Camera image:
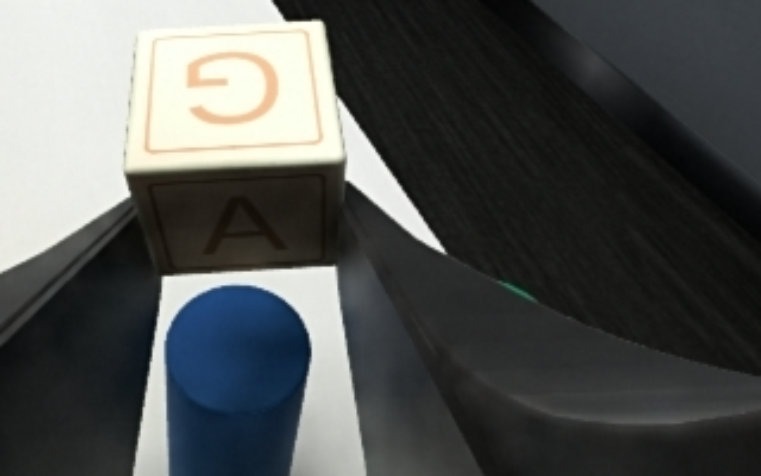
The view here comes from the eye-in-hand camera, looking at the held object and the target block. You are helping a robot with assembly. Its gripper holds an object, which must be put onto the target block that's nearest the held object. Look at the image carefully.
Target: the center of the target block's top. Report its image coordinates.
[238, 343]
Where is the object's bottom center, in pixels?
[245, 201]
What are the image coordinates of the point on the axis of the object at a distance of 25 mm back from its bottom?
[238, 106]
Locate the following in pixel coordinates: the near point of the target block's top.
[233, 414]
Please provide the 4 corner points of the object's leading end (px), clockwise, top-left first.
[161, 144], [323, 134], [342, 268], [155, 280]
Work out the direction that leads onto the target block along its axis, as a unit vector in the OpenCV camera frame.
[-0.07, 0.79, 0.62]
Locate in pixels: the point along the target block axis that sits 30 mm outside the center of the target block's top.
[246, 240]
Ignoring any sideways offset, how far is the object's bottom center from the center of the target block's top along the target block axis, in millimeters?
32.9 mm
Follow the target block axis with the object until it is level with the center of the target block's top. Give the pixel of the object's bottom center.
[237, 316]
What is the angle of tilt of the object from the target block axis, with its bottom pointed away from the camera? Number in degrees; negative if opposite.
+10
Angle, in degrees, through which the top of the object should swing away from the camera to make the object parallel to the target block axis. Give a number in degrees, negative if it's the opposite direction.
+10
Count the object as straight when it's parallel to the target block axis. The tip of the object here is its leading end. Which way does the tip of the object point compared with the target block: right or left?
Right
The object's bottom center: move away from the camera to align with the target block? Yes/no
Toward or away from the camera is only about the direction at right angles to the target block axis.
no
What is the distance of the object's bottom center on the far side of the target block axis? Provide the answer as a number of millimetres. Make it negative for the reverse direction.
+6.0
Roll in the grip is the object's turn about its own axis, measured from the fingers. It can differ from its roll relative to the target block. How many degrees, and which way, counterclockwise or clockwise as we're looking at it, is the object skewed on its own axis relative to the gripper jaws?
2 degrees counterclockwise
